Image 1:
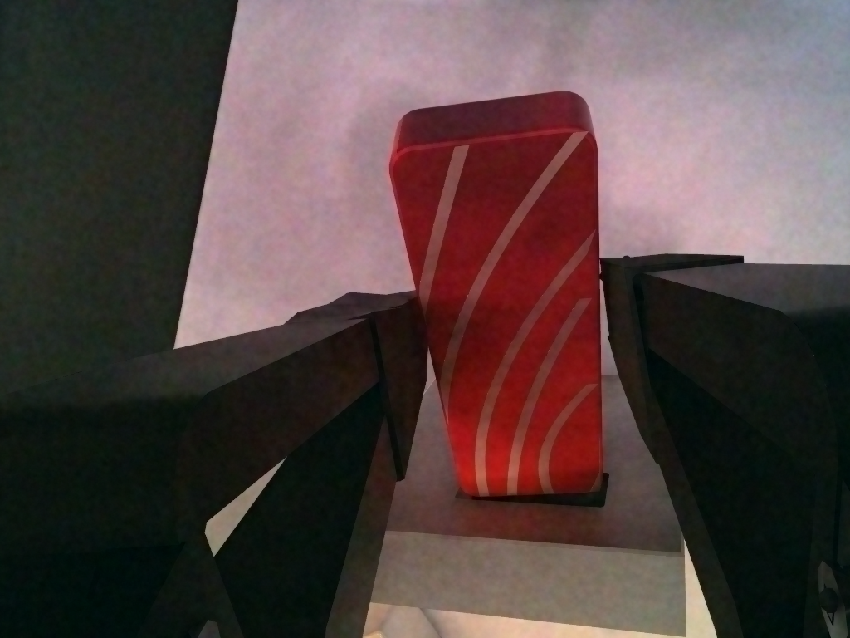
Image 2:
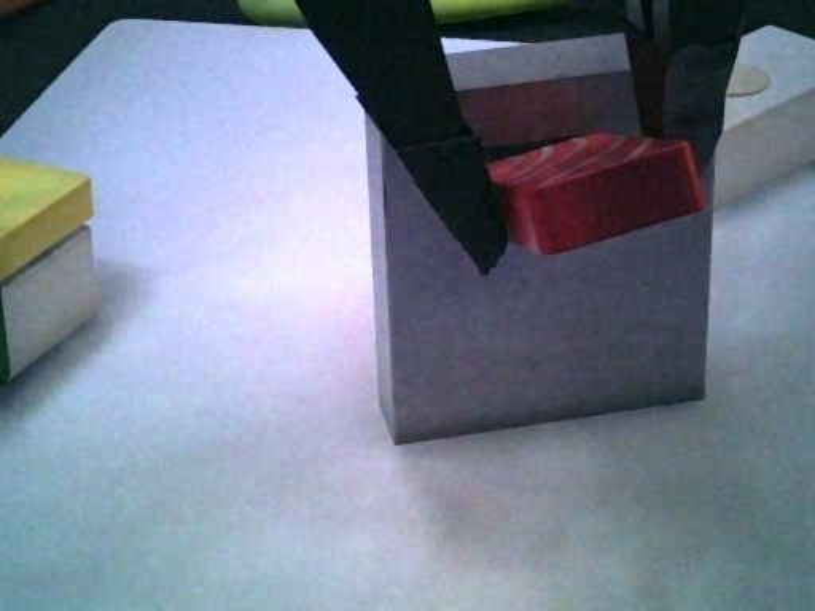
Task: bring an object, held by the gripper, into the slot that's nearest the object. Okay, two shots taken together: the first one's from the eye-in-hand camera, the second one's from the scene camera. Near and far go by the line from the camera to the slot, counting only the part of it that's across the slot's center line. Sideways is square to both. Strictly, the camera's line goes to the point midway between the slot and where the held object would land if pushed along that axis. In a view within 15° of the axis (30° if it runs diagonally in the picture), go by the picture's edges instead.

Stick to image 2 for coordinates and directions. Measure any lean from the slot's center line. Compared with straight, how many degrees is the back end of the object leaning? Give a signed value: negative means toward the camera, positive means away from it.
-24°

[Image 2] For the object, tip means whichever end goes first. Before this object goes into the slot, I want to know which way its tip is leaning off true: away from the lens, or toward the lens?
Away from the lens

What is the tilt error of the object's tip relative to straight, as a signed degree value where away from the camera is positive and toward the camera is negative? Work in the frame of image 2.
+24°

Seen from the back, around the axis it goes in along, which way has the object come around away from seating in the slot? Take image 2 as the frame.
Counterclockwise

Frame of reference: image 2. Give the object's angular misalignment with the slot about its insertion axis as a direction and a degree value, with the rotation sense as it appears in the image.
anticlockwise 10 deg

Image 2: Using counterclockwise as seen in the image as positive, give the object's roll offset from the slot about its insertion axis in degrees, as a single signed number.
10
